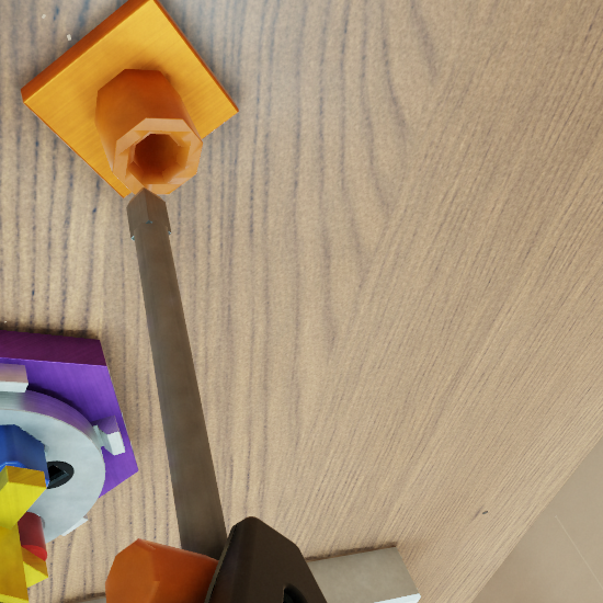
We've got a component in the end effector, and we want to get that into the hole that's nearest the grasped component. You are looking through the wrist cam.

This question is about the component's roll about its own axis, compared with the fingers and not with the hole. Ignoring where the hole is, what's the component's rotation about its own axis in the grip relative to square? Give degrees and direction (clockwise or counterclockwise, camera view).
5° counterclockwise
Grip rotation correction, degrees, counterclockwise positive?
-5°
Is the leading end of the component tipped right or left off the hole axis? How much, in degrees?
Right, 7 deg
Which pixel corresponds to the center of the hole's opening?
(158, 158)
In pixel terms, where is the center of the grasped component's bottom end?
(144, 198)
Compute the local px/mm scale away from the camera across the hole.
2.9
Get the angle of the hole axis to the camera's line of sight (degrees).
36 deg
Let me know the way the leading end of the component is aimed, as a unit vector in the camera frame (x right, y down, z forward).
[-0.19, -0.75, 0.63]
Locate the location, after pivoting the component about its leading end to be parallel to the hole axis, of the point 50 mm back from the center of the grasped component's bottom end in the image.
(192, 323)
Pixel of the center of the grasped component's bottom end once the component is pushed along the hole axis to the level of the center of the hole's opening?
(132, 166)
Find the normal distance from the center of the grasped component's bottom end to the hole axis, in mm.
7.9 mm
